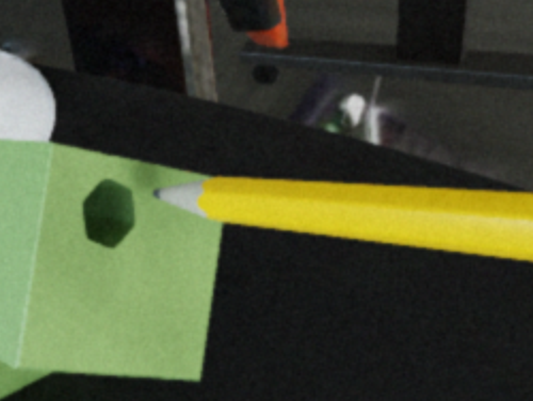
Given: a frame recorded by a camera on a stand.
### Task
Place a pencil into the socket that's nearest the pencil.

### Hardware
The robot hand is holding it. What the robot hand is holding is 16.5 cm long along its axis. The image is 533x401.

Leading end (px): [154, 193]
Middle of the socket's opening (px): [109, 213]
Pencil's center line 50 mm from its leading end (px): [446, 219]
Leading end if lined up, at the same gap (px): [125, 216]
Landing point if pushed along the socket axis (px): [138, 191]
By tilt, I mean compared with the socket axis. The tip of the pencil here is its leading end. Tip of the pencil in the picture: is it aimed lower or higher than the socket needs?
lower
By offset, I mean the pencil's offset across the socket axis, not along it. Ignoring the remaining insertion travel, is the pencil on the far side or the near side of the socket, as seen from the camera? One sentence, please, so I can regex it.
It is on the far side.
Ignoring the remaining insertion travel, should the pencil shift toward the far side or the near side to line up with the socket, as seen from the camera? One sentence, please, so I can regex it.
It should shift toward the near side.
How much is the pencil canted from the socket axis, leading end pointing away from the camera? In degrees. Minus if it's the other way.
4
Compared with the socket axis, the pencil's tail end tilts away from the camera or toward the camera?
Toward
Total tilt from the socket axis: 4°
